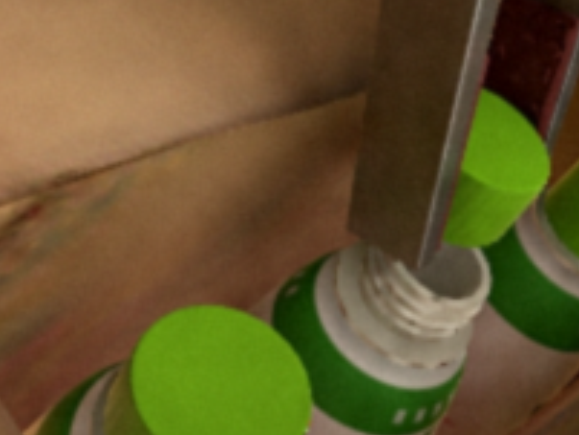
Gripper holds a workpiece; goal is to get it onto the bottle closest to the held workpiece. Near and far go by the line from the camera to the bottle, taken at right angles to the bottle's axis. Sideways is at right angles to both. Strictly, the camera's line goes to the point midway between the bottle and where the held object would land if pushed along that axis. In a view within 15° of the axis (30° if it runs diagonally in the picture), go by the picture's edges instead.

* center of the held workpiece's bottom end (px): (442, 187)
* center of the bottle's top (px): (440, 258)
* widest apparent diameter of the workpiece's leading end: 152 px
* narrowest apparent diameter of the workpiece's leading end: 89 px
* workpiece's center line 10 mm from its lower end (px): (468, 154)
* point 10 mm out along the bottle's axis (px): (465, 229)
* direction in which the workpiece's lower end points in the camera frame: [-0.39, 0.58, 0.72]
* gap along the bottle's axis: 9.9 mm
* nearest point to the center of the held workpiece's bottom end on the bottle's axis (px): (465, 229)
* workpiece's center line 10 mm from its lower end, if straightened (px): (468, 154)
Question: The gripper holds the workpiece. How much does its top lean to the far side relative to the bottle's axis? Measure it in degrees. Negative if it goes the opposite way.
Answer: 0
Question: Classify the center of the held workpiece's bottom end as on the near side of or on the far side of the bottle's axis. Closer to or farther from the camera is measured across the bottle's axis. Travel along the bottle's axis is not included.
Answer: far side
